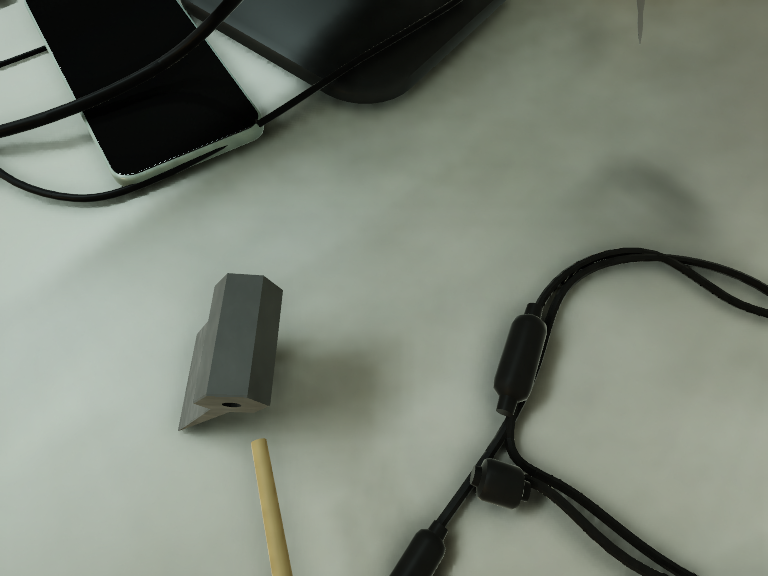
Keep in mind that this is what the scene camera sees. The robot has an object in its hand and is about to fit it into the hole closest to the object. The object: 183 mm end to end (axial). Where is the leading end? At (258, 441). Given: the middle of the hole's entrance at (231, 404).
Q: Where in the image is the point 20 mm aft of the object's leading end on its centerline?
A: (271, 515)
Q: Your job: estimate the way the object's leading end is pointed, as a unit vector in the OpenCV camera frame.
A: [-0.31, -0.79, 0.52]
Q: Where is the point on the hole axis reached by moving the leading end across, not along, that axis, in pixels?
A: (226, 438)
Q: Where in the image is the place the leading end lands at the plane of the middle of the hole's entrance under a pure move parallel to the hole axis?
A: (262, 408)
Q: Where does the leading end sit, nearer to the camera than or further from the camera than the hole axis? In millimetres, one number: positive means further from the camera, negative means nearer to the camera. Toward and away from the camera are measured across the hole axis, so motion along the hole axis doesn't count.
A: 2
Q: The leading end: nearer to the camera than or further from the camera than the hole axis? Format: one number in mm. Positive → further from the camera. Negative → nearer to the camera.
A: 2
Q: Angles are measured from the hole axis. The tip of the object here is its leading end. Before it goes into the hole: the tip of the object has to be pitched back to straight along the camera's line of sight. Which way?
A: Toward the lens
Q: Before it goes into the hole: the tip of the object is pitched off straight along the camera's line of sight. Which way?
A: Away from the lens
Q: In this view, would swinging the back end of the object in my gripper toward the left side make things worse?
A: No
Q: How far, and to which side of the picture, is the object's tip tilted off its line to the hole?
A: 16° to the left
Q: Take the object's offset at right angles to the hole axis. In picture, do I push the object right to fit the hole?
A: No
